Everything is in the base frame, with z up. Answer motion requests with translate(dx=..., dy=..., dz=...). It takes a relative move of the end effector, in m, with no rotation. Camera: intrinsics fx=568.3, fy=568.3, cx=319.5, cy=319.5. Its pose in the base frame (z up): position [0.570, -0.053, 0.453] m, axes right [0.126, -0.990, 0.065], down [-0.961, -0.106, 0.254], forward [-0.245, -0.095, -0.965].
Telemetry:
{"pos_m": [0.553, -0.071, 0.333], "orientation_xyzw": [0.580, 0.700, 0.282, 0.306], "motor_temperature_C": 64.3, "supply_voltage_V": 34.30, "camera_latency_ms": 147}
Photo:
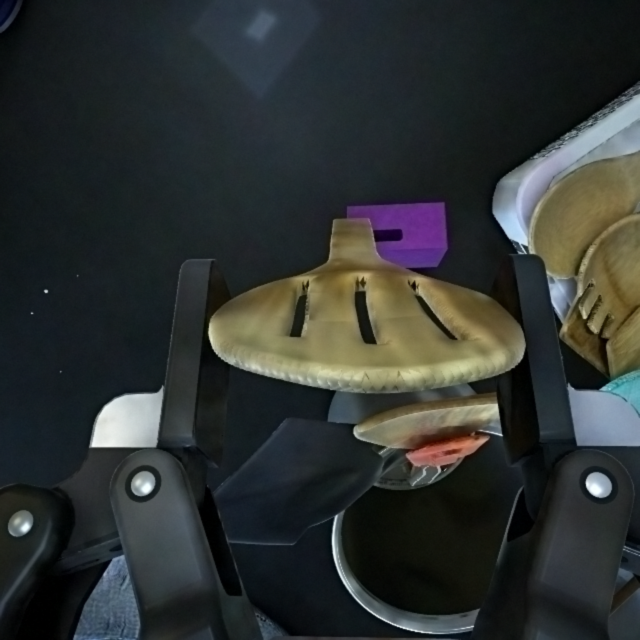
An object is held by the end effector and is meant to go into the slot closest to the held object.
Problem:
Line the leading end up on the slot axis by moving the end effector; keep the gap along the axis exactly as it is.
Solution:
translate(dx=-0.004, dy=-0.021, dz=0.006)
